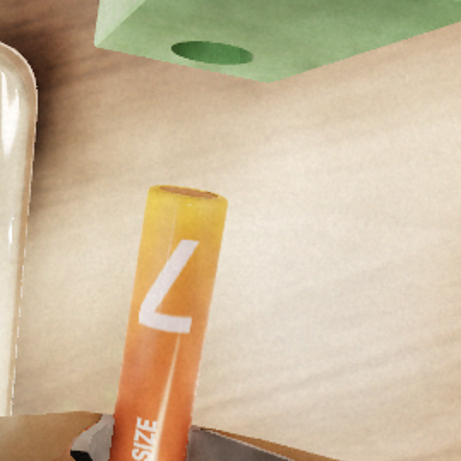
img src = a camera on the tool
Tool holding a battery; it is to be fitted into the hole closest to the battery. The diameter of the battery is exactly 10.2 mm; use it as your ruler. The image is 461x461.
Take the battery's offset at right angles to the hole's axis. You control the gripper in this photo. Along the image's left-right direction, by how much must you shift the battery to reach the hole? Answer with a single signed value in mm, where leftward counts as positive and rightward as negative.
-1 mm
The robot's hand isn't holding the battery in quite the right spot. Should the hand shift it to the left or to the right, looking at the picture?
It should shift it to the right.
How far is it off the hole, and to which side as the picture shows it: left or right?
1 mm to the left
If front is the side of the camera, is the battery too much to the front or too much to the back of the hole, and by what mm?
Too much to the front, 3 mm.
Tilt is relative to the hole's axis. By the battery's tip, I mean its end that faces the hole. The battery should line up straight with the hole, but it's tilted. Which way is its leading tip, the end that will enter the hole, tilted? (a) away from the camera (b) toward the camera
b
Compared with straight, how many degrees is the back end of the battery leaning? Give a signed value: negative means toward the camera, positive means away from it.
+10°
